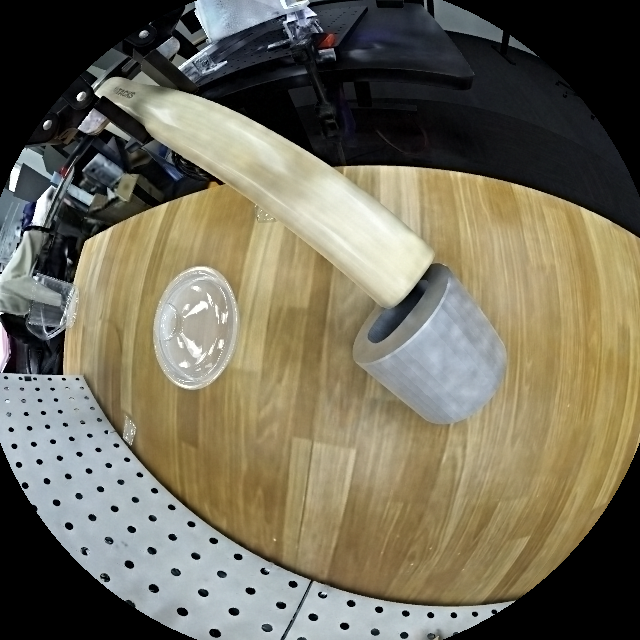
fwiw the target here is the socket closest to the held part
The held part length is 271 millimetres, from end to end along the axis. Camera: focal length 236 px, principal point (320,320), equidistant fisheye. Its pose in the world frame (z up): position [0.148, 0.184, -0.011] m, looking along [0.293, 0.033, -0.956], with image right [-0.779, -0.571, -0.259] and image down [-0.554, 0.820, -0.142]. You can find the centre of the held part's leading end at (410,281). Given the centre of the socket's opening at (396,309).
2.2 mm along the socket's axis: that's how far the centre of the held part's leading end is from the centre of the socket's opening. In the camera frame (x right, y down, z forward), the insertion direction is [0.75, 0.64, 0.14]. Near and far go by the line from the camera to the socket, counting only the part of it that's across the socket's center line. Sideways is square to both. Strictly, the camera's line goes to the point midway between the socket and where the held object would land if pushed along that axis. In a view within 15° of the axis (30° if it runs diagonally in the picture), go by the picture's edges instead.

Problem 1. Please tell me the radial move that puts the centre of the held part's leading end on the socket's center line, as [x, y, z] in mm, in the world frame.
[0.5, 11.3, 1.8]
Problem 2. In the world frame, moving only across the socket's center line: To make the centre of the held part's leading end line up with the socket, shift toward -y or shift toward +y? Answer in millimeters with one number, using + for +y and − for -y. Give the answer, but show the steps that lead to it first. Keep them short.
Move toward the bottom of the picture ≈ 10.4 mm, along [0.21, 0.95, -0.23]
Move away from the viewer ≈ -4.8 mm, along [0.37, -0.30, -0.88]
y: 10.4 × 0.95 + -4.8 × -0.3 = 11.3 mm
Final answer: 11.3
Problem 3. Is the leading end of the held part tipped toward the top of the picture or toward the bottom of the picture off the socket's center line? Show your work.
Leading end at (410,281)
50 mm back along its center line: (300,190)
If it were straight, that would be at (302,185)
The difference has a component of 5.3 px toward the bottom of the picture
At about 2.83 px/mm, that's 5.3 / 2.83 = 1.9 mm
Its back end leans asin(1.9 / 50) = 2° that way, so its leading end points toward the top of the picture
Final answer: up
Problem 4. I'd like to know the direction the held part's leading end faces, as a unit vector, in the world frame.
[-0.93, 0.08, -0.37]
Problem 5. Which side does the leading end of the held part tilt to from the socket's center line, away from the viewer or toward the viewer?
toward
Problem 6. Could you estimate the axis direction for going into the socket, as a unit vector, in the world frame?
[-0.90, 0.10, -0.42]
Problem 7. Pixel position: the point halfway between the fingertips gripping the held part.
(167,115)
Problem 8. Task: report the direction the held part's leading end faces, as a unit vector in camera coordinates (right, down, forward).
[0.77, 0.63, 0.08]
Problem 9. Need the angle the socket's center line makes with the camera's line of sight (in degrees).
70
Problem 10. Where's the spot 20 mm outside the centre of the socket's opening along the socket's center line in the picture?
(354,269)
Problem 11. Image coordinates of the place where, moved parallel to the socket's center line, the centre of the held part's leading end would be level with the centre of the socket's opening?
(414,285)
